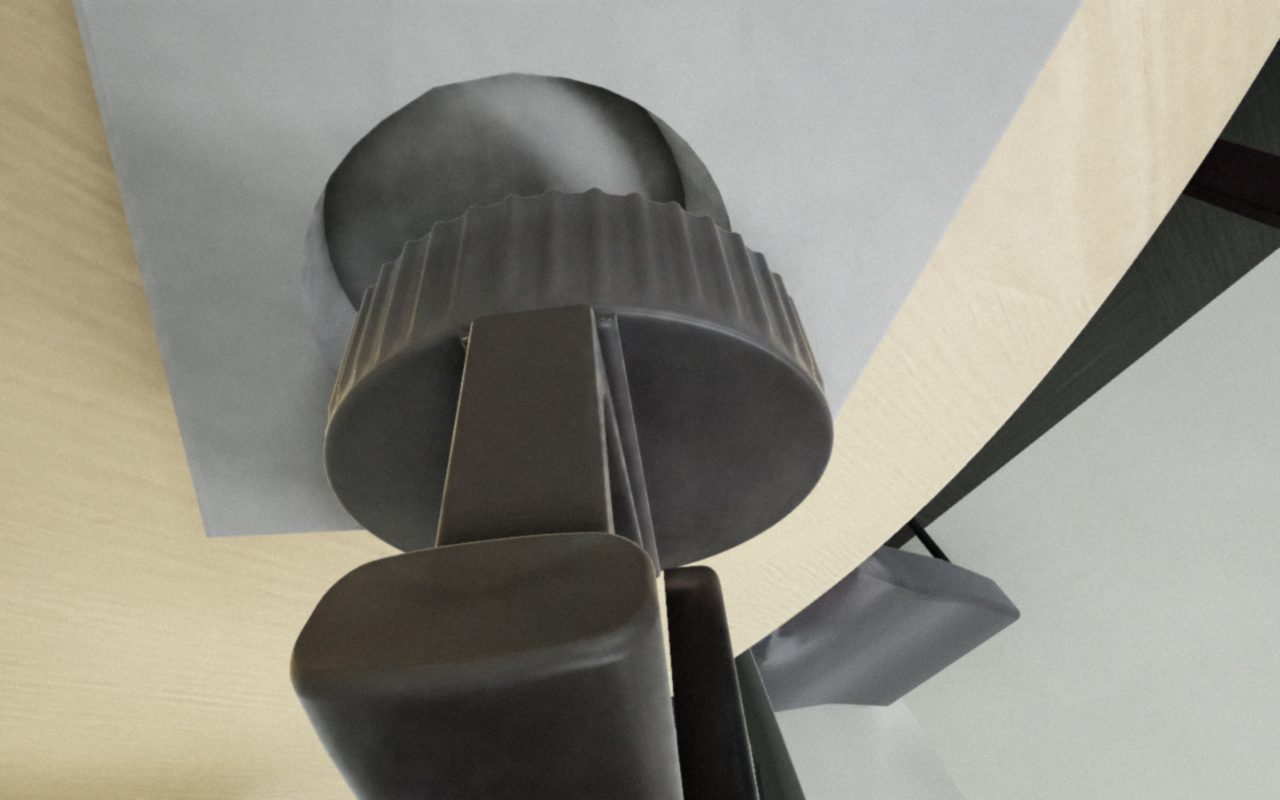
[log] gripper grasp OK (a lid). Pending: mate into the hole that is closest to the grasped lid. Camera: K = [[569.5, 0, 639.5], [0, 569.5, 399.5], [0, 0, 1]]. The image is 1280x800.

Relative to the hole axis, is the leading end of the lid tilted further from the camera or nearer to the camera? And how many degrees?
9° nearer
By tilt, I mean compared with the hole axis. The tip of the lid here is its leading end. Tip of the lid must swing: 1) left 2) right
1
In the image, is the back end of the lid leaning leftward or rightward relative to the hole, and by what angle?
Leftward, 12°
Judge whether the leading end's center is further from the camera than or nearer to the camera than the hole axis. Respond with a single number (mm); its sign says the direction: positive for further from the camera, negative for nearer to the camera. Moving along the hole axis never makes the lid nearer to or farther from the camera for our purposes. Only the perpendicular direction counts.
+7
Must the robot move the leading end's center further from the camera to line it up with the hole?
no
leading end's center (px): (586, 380)
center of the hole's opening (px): (541, 309)
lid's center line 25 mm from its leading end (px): (593, 520)
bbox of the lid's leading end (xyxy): [354, 185, 798, 487]
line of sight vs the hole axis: 31°
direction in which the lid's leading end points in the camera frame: [-0.10, -0.78, 0.62]
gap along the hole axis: 13 mm
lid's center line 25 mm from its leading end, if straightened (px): (627, 494)
